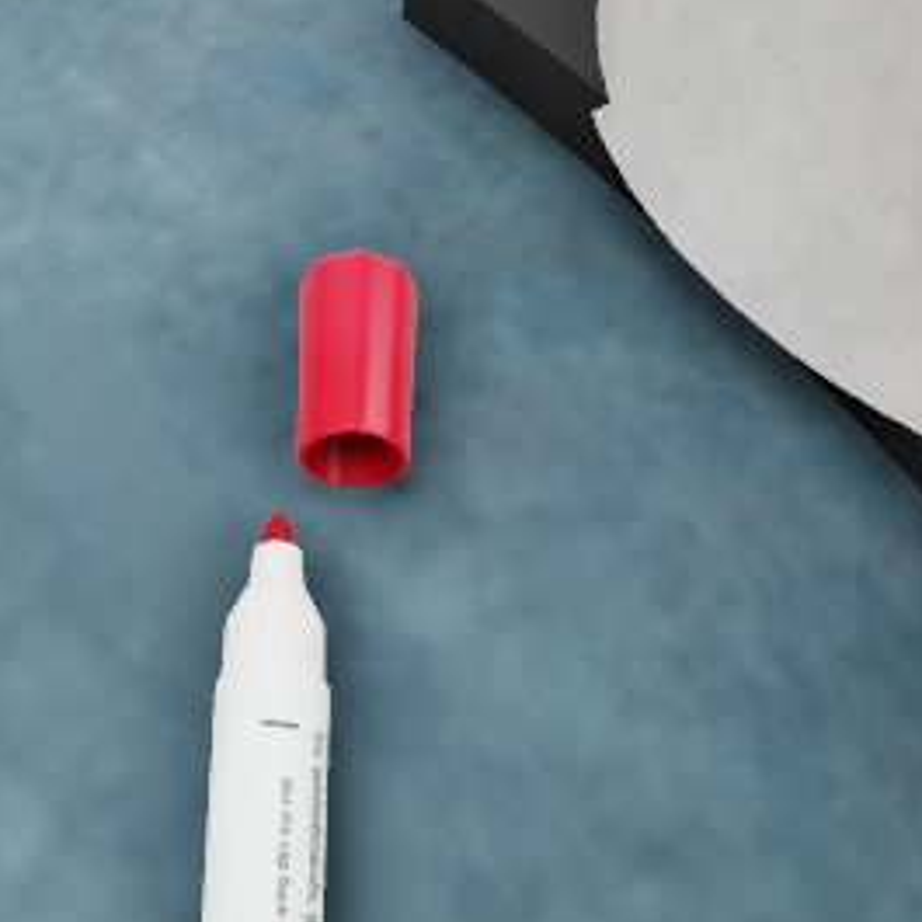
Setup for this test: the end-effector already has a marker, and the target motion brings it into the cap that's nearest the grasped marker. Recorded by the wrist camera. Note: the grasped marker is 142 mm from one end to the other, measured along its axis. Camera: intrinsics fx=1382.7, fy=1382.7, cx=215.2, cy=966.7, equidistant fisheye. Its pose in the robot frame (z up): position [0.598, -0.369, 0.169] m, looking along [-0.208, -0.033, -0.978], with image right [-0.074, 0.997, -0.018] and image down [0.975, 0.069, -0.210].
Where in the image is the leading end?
(279,515)

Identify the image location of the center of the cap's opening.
(353,460)

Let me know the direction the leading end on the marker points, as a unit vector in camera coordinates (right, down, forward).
[0.05, -0.97, 0.23]

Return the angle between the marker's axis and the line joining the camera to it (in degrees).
58

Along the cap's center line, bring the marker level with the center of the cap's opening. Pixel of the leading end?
(282,463)

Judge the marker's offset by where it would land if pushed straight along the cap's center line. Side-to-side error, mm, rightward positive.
-9.6 mm

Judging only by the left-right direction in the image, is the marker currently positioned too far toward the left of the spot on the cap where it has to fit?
Yes

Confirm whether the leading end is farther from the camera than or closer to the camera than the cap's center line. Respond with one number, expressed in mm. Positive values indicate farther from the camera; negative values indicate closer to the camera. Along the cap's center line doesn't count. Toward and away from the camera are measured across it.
1.9

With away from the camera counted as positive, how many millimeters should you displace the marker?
-1.9 mm

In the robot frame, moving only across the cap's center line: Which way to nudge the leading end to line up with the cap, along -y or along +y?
+y

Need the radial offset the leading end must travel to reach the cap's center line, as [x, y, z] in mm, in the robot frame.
[0.0, 9.5, 2.1]

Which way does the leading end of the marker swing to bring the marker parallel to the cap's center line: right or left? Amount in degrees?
1° right

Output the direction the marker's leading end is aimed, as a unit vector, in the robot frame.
[-1.00, -0.02, -0.02]

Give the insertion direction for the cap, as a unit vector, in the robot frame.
[-1.00, 0.00, 0.00]

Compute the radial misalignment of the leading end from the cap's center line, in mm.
9.8
